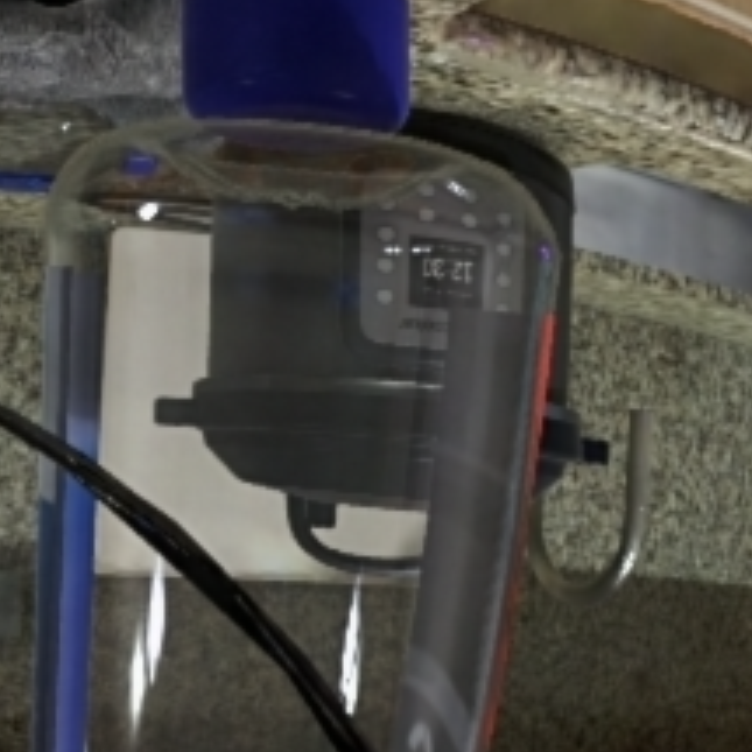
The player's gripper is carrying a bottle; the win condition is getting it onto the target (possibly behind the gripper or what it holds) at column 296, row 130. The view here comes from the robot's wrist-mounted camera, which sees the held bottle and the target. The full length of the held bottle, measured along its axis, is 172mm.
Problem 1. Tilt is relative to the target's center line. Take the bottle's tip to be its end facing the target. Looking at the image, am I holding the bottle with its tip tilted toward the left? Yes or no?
No

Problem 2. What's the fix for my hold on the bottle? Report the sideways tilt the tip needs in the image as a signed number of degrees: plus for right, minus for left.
-2°

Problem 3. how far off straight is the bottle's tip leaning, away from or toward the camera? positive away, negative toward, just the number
-8°

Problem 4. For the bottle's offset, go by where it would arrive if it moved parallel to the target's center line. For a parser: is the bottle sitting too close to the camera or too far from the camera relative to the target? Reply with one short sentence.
It is too close to the camera.

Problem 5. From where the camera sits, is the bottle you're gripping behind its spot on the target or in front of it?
In front
